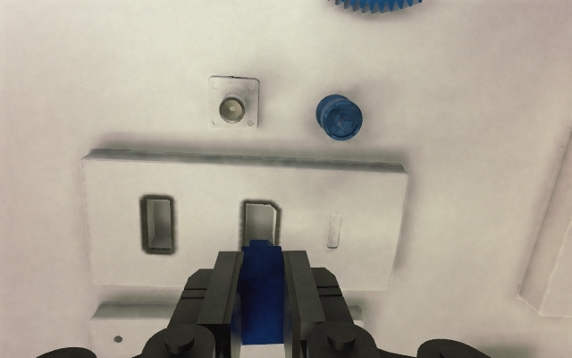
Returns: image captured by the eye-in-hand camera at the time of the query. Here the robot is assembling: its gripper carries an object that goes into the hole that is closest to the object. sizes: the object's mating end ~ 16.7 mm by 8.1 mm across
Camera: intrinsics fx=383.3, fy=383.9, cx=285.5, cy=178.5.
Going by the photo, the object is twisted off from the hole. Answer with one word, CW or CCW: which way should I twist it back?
CW

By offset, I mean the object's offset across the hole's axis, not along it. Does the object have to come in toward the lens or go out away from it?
in

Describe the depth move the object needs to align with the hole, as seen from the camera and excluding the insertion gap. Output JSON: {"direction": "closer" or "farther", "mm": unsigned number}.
{"direction": "closer", "mm": 2.6}
